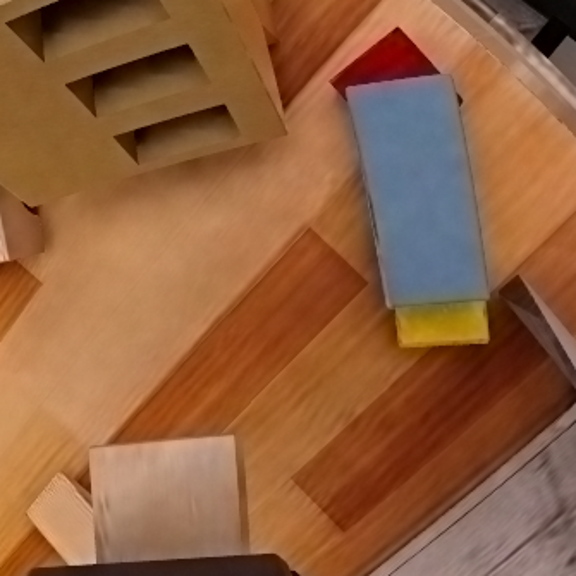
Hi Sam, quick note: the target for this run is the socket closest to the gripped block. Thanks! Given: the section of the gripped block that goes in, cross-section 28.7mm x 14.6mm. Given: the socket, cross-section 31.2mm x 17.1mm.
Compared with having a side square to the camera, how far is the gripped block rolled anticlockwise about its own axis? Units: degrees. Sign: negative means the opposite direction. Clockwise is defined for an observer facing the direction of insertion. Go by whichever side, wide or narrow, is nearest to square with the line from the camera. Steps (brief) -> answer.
Across its leading end, its midline runs from (98, 447) to (239, 434)
Square to the camera, that would run from (96, 446) to (239, 436)
So it's rolled about 12° anticlockwise
So: 12
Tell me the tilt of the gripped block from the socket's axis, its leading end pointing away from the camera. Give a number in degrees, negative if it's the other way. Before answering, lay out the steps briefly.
If it were straight, the gripped block would be seen about 78° from end-on
It's seen about 85° from end-on
Its rear end leans 85 - 78 = 7° further from the camera, so its leading end points nearer to the camera
So: -7
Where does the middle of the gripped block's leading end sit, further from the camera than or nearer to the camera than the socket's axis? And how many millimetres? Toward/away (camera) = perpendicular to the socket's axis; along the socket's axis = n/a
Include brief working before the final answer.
Leading end at (167, 441), socket at (139, 82)
Gap along the axis ≈ 90.4 mm
Pushed straight in, it lands at (125, 77)
Its miss has a component of 6.9 px nearer to the camera
Scale that way ≈ 2.5 px/mm
Offset = 6.9 / 2.5 = 2.8 mm
So: nearer, 2.8 mm
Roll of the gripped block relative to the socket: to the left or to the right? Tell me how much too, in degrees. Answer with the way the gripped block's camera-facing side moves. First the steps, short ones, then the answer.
Across its leading end, its midline runs from (98, 447) to (239, 434)
Matched to the socket, that would run from (102, 448) to (237, 434)
So it's rolled about 8° to the right
So: right, 8°
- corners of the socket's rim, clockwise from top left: (64, 84), (187, 43), (212, 83), (96, 118)
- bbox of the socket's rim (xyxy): [64, 43, 212, 118]
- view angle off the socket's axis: 51°
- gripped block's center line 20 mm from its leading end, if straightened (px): (176, 541)
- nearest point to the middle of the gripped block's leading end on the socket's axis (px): (183, 442)
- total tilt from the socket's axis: 7°
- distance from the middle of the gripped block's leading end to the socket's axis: 4.1 mm
